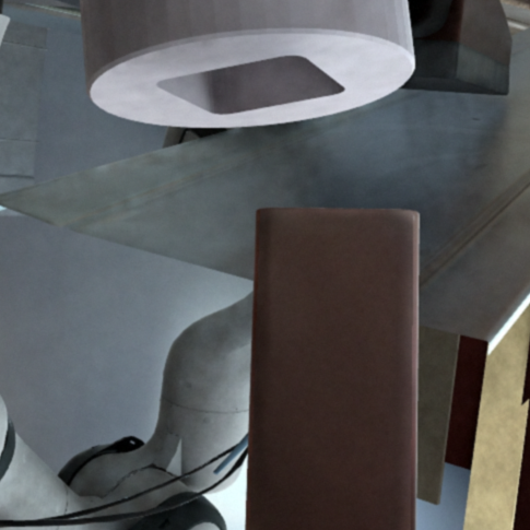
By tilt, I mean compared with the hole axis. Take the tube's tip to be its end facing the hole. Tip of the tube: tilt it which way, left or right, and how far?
7° to the left

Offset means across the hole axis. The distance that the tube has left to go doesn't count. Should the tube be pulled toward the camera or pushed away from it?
pushed

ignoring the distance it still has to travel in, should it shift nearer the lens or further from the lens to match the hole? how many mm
further from the lens, 4.4 mm

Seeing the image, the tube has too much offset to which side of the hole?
The right
